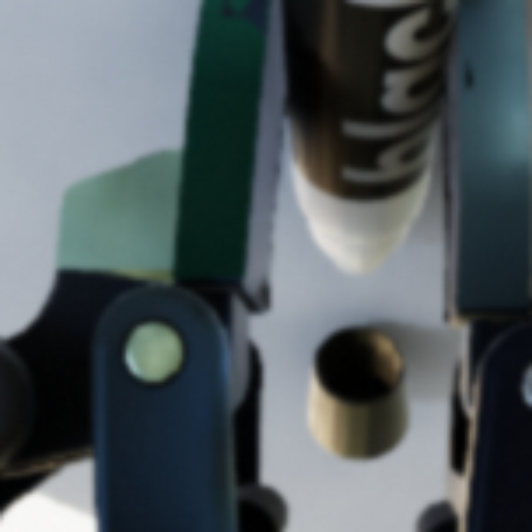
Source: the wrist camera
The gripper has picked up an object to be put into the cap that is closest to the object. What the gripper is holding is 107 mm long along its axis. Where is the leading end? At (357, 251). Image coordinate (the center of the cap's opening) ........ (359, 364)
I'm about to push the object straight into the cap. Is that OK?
Not yet. Tilt the object's back end 5° away from the camera, pivoting on its leading end. Shift the object 2.2 mm toward the camera. Then guide it straight in.
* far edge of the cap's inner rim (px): (359, 328)
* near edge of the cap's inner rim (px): (359, 401)
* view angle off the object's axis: 29°
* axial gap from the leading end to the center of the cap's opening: 32.7 mm
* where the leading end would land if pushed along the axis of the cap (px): (357, 353)
